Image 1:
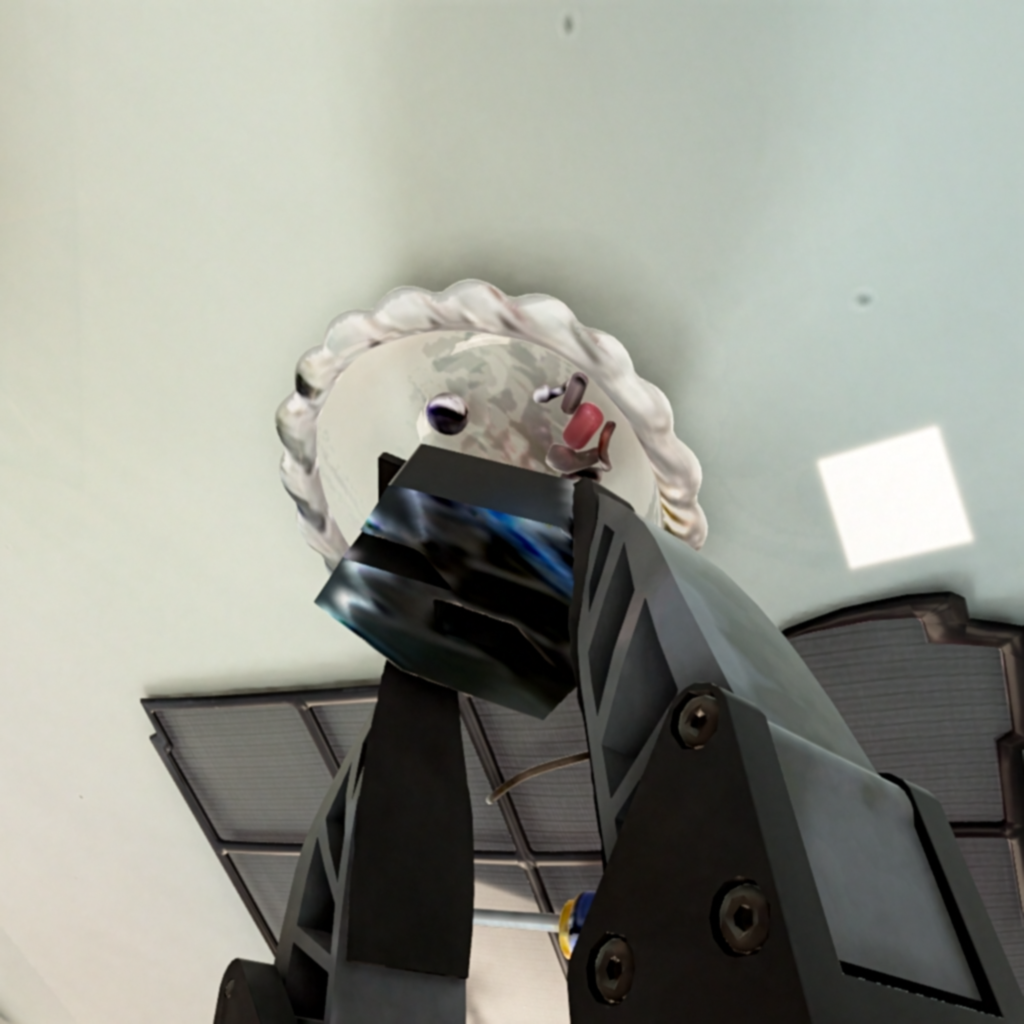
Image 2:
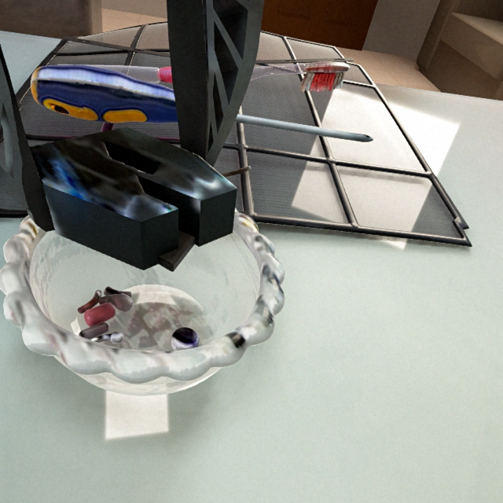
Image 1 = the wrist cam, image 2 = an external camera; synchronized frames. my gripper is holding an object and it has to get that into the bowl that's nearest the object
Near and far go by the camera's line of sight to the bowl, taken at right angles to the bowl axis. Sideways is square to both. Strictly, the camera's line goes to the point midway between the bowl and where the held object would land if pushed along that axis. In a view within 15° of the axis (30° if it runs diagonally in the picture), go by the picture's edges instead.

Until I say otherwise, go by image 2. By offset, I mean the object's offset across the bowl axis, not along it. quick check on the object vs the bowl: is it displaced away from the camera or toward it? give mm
away from the camera, 5.2 mm
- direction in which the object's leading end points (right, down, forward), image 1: [0.27, -0.49, 0.83]
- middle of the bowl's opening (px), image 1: (475, 509)
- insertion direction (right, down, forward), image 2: [-0.17, 0.75, 0.64]
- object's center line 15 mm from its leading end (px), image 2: (133, 173)
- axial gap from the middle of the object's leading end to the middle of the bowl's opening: 11.7 mm
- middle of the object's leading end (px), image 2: (133, 215)
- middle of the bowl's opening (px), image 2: (152, 254)
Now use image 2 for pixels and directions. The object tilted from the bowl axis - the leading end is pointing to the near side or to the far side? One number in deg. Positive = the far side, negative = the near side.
-1
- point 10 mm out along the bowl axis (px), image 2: (153, 230)
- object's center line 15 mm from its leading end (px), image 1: (470, 600)
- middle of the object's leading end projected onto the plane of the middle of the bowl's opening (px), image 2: (133, 243)
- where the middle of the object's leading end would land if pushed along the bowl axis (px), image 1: (511, 524)
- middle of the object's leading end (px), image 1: (494, 554)
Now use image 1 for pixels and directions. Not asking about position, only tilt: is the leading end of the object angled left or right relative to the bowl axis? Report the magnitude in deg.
left, 1 degree
